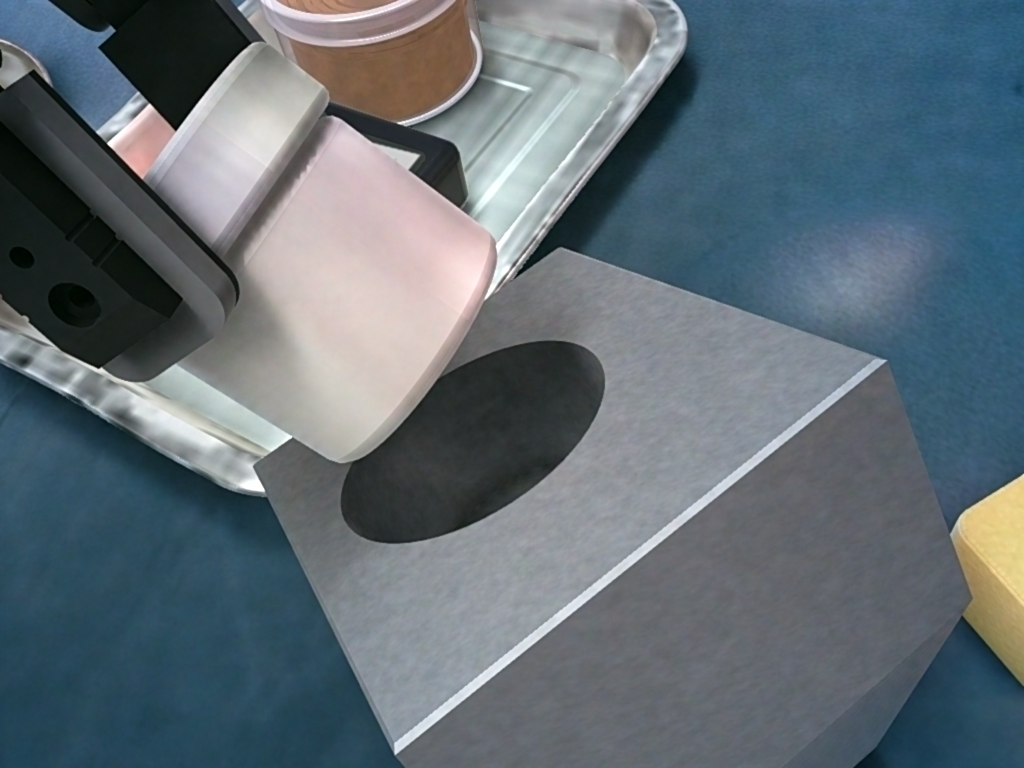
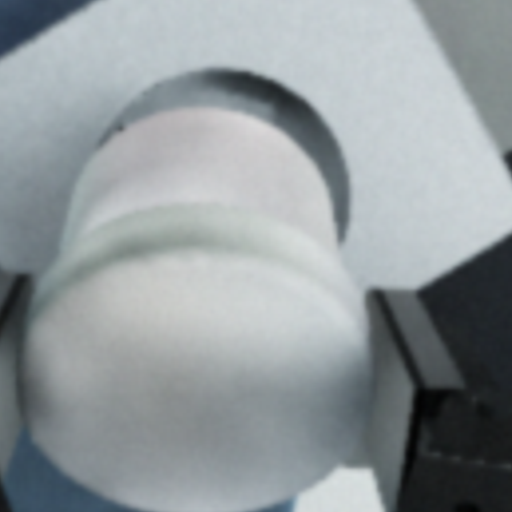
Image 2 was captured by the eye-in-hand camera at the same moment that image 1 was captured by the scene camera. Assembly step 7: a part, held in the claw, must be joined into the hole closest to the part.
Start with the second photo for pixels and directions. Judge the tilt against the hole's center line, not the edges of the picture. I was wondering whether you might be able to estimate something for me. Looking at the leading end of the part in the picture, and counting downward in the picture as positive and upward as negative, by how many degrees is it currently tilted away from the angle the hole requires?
-24°
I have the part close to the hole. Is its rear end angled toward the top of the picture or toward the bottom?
Bottom
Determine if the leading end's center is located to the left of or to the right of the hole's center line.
left
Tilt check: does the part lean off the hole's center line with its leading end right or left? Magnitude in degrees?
1 degree left
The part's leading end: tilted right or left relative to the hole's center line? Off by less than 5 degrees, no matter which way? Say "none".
none
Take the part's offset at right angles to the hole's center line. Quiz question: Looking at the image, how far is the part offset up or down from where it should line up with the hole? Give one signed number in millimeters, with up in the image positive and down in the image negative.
-1 mm
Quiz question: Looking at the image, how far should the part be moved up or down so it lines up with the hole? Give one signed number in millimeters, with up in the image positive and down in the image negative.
+1 mm
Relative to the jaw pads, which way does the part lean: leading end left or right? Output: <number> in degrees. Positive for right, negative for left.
0
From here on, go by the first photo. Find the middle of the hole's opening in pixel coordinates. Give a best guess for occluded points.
(468, 433)
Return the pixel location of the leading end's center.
(419, 351)
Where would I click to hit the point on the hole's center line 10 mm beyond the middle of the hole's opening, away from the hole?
(441, 390)
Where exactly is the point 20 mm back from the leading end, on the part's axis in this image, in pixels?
(321, 284)
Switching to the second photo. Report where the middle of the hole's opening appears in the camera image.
(218, 201)
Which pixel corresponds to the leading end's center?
(201, 218)
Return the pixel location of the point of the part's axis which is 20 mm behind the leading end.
(199, 283)
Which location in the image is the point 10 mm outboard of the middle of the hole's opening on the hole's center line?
(217, 208)
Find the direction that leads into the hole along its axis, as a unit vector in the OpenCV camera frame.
[0.07, -0.04, 1.00]
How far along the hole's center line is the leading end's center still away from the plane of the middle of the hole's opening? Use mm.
17 mm
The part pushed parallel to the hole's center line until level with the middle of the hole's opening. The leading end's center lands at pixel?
(204, 205)
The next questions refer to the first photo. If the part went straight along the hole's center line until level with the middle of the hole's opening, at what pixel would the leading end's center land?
(466, 425)
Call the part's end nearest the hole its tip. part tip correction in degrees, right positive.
-22
